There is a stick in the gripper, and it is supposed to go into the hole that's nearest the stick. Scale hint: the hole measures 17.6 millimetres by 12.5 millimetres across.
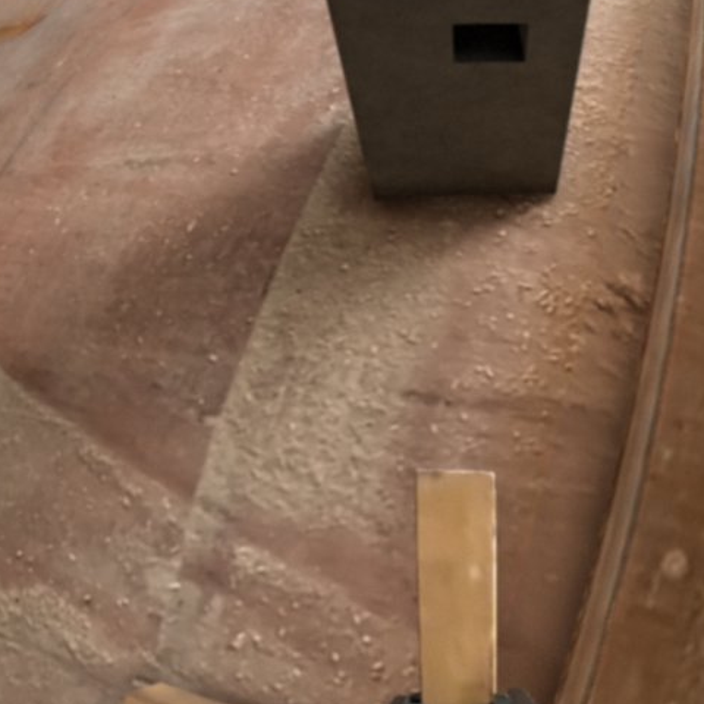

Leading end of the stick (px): [454, 471]
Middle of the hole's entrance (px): [490, 43]
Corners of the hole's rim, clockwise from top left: [452, 24], [528, 23], [525, 62], [453, 63]
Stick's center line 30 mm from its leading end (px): [459, 658]
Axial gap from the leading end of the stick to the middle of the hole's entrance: 104.2 mm
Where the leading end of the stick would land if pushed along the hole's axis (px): [441, 52]
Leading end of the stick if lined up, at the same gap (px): [528, 464]

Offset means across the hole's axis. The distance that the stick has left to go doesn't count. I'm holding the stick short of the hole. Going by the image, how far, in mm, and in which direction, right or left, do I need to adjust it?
11.8 mm, right

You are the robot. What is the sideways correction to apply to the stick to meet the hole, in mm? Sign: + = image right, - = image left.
+11.8 mm

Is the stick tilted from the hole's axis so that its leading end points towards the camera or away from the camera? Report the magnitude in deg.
Towards, 6 degrees

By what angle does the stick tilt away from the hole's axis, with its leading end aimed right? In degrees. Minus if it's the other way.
1

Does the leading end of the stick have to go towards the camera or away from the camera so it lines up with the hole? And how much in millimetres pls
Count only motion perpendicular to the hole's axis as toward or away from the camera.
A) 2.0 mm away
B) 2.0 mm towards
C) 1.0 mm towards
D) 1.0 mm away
B
